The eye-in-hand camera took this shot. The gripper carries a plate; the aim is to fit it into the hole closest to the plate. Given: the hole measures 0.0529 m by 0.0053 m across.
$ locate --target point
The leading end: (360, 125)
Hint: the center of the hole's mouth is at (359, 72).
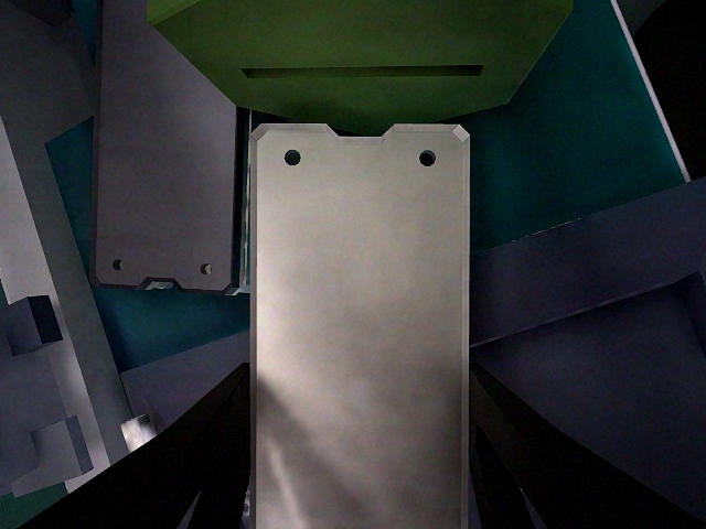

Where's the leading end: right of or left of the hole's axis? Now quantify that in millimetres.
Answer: 0.4 mm right
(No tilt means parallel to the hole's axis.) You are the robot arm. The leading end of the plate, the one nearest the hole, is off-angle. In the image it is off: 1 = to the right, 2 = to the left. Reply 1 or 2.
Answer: 2
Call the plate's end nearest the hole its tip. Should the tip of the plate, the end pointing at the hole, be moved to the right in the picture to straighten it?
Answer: Yes
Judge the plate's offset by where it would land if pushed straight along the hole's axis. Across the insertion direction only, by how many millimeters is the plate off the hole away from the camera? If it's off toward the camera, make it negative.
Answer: +8.0 mm
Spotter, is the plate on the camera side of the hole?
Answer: No
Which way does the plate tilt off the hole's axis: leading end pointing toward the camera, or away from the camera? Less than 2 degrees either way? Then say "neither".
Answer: neither
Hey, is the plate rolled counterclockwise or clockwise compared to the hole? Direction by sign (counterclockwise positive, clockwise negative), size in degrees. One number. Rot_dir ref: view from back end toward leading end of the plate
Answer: -6
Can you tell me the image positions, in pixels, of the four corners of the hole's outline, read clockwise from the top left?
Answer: (239, 68), (485, 64), (480, 75), (247, 78)
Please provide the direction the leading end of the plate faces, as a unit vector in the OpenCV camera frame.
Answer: [0.00, -1.00, -0.01]
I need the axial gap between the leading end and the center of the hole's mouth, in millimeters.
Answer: 9.3
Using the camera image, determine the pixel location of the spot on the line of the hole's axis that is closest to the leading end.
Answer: (358, 114)
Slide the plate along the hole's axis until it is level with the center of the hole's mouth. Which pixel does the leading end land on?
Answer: (361, 86)
